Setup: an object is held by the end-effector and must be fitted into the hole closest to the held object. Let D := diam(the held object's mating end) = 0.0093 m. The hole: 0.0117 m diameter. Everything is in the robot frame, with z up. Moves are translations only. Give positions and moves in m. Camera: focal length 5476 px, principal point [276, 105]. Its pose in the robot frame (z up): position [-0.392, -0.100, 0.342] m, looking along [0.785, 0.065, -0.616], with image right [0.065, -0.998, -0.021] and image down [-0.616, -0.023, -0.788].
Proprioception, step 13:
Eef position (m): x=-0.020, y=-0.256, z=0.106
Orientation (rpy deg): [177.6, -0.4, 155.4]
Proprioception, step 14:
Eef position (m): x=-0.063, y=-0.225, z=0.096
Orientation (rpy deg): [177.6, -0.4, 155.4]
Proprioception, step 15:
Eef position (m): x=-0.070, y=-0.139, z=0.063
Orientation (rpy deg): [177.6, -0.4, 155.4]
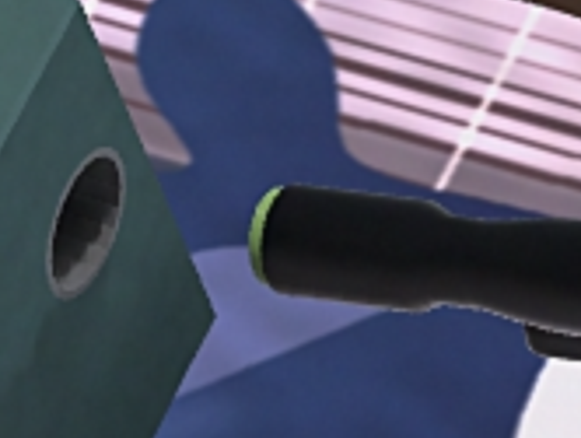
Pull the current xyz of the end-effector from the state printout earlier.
x=-0.070, y=-0.139, z=0.063
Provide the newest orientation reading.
[177.6, -0.4, 155.4]
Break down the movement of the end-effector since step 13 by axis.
x=-0.050, y=0.117, z=-0.043
